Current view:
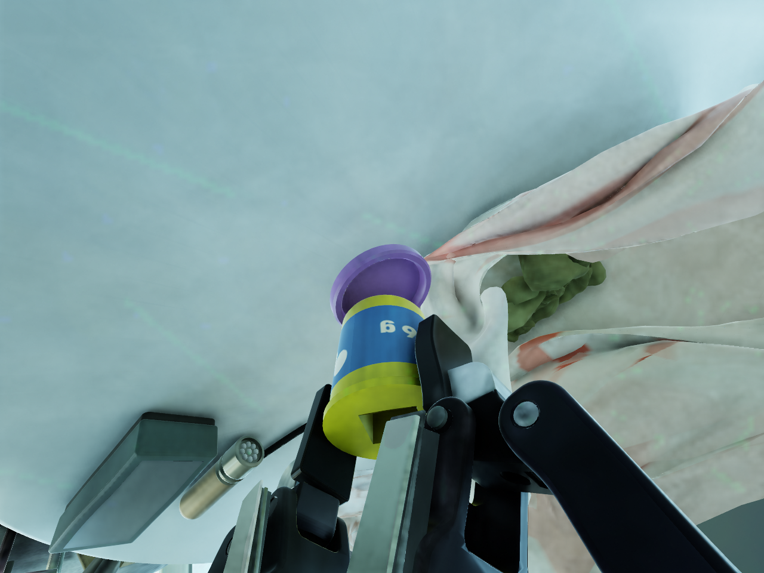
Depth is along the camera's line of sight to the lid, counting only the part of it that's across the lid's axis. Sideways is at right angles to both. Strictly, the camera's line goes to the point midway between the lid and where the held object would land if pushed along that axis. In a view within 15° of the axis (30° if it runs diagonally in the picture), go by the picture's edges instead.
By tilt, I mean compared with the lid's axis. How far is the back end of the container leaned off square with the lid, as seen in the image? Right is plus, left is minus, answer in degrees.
-18°

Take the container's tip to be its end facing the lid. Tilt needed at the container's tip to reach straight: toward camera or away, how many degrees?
Toward, 12°

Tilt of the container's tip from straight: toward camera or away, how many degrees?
Away, 12°

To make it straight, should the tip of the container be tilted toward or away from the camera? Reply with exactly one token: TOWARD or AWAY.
TOWARD

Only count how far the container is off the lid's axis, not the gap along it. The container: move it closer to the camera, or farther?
Closer

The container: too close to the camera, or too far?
Too far

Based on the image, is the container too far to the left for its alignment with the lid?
Yes
